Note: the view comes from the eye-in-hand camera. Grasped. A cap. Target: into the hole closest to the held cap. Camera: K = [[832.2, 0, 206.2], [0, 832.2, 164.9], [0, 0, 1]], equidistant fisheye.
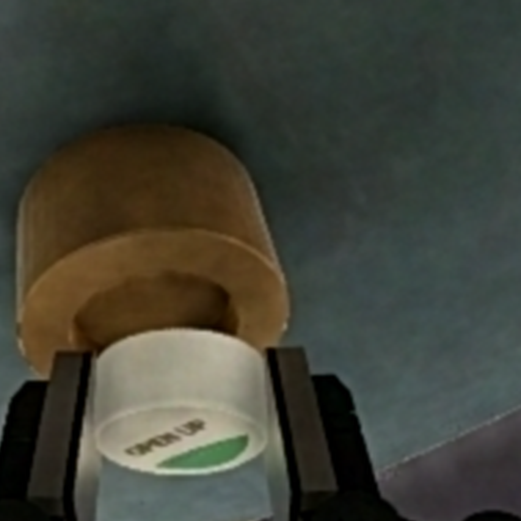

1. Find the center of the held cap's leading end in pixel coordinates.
[180, 373]
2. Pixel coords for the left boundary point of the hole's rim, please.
[71, 344]
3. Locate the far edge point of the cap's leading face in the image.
[188, 411]
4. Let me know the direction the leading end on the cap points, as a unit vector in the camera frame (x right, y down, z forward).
[-0.02, -0.73, 0.68]
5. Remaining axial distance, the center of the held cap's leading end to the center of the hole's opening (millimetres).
10.4 mm
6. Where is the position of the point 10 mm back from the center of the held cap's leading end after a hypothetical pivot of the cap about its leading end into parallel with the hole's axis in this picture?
[188, 418]
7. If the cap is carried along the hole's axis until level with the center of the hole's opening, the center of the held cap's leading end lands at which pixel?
[172, 330]
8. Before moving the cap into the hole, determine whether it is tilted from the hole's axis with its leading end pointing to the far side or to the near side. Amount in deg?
8.2° to the near side
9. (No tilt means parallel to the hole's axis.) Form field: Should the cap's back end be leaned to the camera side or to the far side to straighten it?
The back end should be leaned 8.2° to the camera side.
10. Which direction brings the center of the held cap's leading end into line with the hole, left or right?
Left
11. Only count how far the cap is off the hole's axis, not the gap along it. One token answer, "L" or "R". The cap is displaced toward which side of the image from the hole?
R
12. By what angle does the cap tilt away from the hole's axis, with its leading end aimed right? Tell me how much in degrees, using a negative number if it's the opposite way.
8.7
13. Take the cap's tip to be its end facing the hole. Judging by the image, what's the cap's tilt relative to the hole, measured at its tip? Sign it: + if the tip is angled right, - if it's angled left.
8.7°
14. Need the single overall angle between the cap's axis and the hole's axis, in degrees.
11.9
